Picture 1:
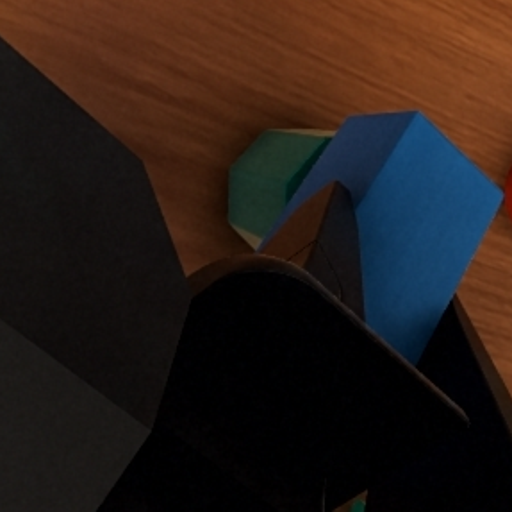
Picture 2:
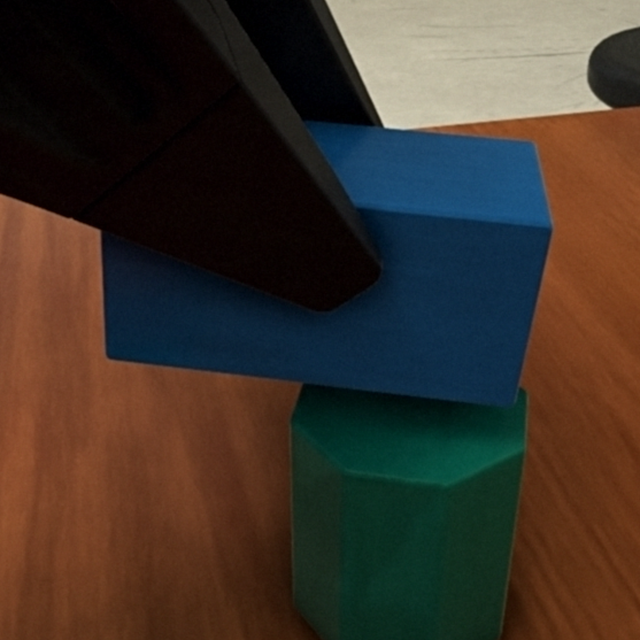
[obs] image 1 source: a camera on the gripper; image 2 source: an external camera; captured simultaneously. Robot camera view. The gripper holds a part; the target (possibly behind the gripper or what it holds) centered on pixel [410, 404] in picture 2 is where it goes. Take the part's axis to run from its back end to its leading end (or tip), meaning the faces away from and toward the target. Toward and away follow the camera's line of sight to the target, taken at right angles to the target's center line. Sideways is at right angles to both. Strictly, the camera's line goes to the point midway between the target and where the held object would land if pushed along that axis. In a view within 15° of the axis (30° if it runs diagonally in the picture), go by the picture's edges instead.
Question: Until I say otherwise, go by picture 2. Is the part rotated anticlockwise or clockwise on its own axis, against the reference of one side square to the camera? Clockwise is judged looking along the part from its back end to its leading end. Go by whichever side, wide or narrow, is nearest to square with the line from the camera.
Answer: Clockwise
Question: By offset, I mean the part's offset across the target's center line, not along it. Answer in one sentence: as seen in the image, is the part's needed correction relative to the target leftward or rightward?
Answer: Its needed correction is rightward.
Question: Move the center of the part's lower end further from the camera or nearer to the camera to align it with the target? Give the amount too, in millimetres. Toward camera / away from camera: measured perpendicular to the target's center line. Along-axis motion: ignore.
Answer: Nearer, 5.4 mm
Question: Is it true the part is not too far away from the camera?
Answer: No
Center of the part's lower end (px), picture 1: (318, 262)
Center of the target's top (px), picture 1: (353, 210)
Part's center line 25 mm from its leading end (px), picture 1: (378, 278)
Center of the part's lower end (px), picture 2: (314, 333)
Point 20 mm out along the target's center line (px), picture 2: (416, 292)
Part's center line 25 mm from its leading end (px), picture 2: (327, 185)
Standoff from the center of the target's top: 9.1 mm
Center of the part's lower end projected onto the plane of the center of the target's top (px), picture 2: (314, 381)
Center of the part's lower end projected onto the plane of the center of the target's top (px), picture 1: (301, 254)
